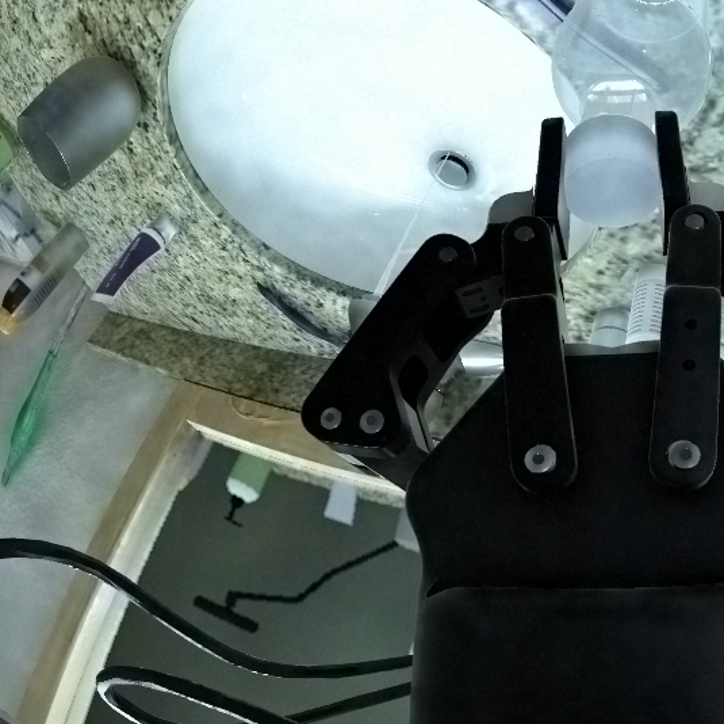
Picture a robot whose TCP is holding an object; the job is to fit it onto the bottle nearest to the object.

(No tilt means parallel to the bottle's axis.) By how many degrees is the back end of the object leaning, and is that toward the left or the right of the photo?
10°, toward the right.

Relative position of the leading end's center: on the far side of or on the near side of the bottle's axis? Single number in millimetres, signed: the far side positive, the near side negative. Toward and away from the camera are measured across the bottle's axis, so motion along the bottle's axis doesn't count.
0.0

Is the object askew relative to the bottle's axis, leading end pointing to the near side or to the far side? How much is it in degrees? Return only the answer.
Near side, 2°

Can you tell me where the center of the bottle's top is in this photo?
(613, 144)

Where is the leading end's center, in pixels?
(611, 152)

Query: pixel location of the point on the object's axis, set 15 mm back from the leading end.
(612, 187)

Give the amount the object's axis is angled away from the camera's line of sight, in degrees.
41°

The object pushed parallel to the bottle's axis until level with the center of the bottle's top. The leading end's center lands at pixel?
(613, 143)
